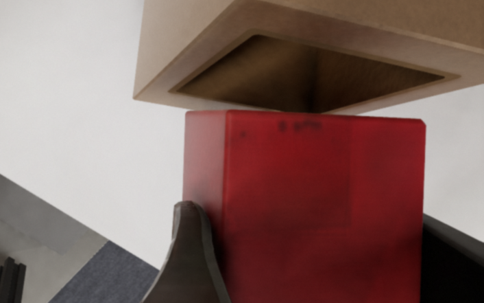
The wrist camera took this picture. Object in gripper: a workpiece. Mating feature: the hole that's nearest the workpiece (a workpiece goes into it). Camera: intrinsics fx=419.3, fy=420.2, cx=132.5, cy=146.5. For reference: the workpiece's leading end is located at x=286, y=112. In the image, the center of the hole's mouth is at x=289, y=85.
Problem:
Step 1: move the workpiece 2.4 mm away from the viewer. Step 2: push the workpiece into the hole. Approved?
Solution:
Not yet. Swing the workpiece's tail end 13.4° toward the viewer, pivoting on its leading end. Twist it 8.5° clockwise, as seen from its tail end. Then make that move, and slide it straight in.
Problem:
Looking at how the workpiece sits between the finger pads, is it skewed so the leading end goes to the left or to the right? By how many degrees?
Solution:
Right, 0.7°
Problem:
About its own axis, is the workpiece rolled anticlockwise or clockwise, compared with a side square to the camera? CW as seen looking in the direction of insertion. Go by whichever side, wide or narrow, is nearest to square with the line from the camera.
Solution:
Clockwise
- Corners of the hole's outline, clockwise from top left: x=174, y=91, x=255, y=33, x=451, y=77, x=310, y=116
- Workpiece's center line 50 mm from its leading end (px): x=277, y=282
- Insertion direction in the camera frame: [0.12, -0.98, 0.14]
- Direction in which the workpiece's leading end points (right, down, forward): [0.02, -1.00, -0.08]
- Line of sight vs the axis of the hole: 72.6°
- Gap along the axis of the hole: 8.6 mm
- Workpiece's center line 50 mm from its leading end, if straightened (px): x=273, y=292
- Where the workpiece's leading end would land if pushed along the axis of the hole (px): x=288, y=83
